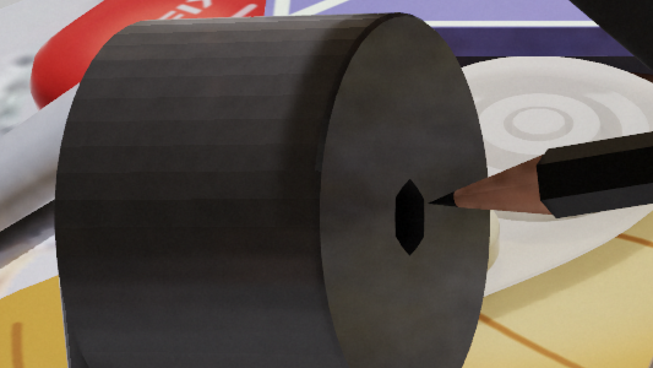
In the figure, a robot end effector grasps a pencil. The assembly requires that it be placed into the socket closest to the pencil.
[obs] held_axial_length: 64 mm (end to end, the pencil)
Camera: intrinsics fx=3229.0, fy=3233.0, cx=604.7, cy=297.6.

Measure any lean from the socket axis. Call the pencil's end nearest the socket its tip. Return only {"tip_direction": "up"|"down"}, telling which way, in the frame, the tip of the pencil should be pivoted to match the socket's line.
{"tip_direction": "up"}
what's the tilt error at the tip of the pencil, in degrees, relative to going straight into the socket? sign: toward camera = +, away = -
-4°
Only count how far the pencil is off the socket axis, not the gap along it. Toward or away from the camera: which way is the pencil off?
Toward the camera
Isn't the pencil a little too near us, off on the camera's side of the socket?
Yes
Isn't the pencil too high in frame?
Yes
